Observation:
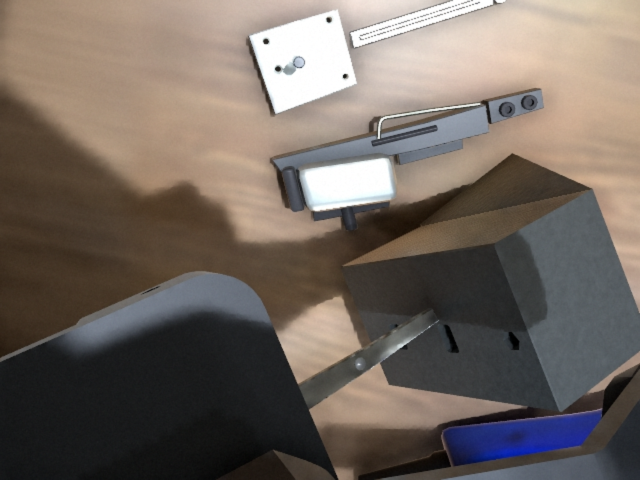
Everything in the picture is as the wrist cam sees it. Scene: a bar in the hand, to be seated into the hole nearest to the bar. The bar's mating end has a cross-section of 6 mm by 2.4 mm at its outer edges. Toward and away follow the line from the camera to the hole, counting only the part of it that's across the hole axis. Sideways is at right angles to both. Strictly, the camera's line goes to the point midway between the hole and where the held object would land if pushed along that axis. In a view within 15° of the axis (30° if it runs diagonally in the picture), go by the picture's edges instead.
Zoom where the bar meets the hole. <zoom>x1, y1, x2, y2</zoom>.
<zoom>370, 240, 490, 360</zoom>
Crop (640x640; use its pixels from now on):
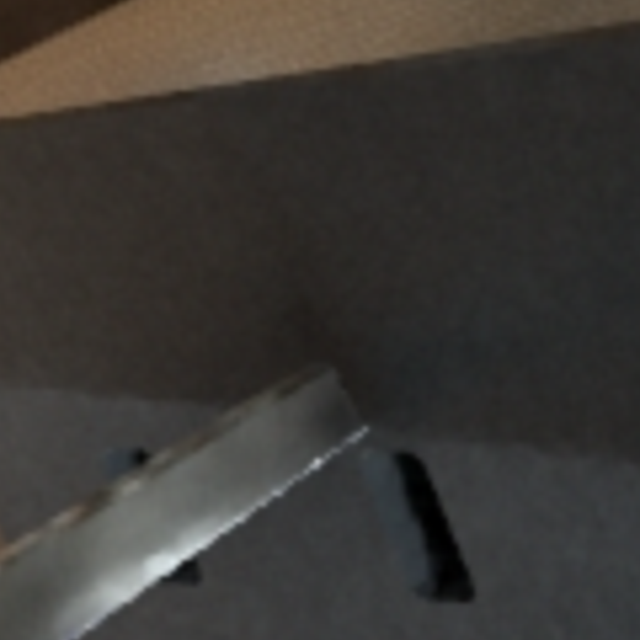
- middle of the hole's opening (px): [416, 526]
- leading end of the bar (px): [344, 393]
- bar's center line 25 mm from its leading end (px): [32, 588]
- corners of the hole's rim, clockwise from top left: [353, 450], [419, 451], [481, 603], [413, 599]
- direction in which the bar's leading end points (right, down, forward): [0.79, -0.39, 0.47]
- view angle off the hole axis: 57°
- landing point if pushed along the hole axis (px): [356, 386]

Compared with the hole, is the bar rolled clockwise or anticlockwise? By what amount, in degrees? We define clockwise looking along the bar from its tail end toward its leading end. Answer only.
clockwise, 2°

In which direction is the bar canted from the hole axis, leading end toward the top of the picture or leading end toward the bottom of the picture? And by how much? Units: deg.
up, 1°
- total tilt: 1°
